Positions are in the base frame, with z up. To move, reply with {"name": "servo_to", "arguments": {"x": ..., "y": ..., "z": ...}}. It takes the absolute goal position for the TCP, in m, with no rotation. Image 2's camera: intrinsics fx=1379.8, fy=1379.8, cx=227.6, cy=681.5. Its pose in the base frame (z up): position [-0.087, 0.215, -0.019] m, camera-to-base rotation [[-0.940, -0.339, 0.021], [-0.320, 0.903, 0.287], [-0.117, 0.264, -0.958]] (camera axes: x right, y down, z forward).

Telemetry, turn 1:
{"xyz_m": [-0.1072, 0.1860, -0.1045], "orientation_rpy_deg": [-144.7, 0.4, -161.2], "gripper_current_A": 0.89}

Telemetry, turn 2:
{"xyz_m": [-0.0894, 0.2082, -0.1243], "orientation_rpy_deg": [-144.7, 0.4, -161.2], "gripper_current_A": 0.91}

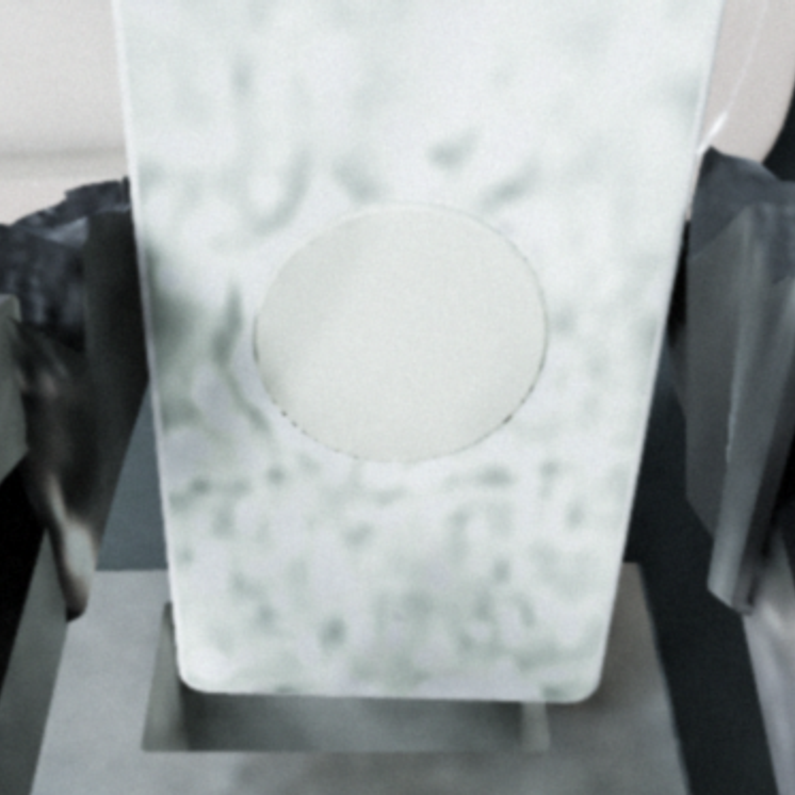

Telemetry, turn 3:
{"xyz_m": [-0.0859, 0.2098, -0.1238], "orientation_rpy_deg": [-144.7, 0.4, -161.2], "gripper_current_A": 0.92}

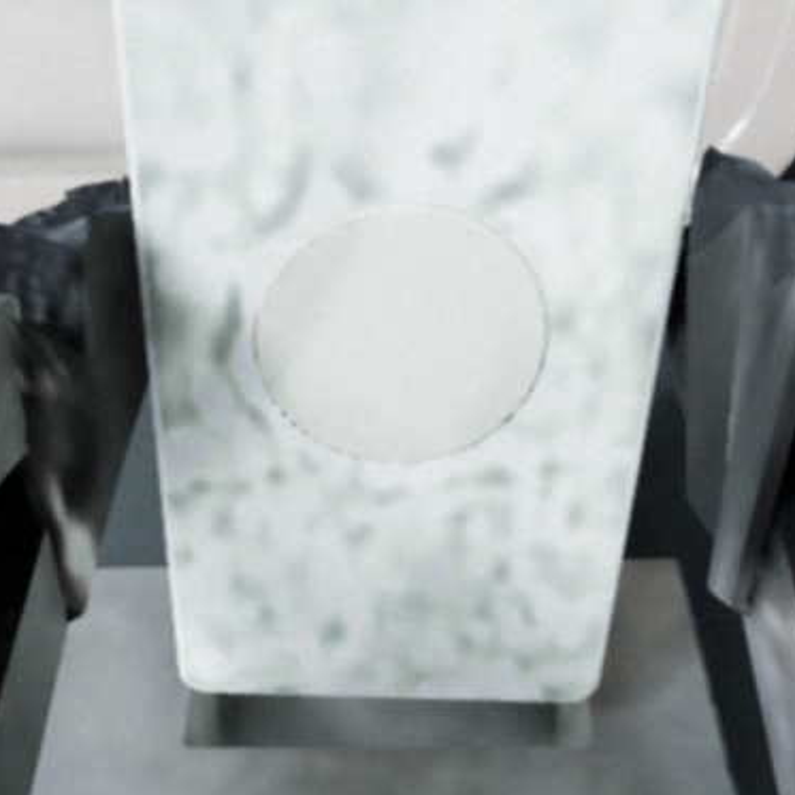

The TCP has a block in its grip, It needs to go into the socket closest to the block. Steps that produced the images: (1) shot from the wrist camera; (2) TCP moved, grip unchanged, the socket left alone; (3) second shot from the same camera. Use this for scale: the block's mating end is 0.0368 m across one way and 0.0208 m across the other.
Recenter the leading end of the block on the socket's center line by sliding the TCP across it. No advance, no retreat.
{"name": "servo_to", "arguments": {"x": -0.0857, "y": 0.2100, "z": -0.1237}}
